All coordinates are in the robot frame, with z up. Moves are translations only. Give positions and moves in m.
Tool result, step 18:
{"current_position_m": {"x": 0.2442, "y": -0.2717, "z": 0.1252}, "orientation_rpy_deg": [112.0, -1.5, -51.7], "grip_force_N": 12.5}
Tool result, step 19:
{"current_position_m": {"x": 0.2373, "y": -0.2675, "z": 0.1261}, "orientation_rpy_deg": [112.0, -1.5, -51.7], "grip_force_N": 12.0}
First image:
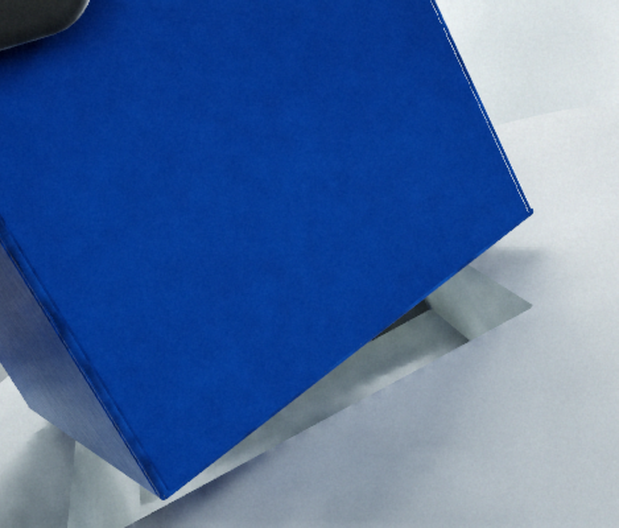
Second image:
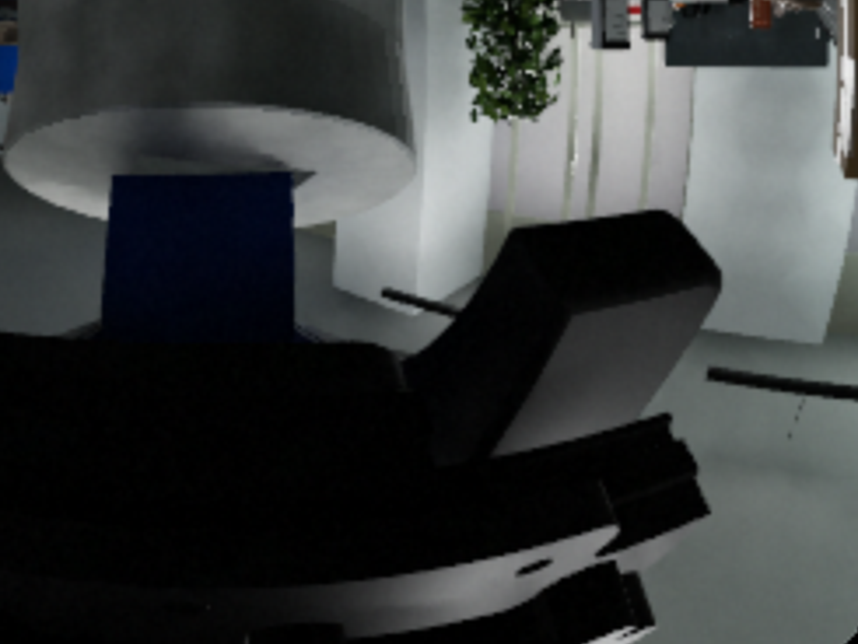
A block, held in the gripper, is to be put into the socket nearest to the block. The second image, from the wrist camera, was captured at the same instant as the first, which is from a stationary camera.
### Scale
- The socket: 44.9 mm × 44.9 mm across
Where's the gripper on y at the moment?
-0.2675 m
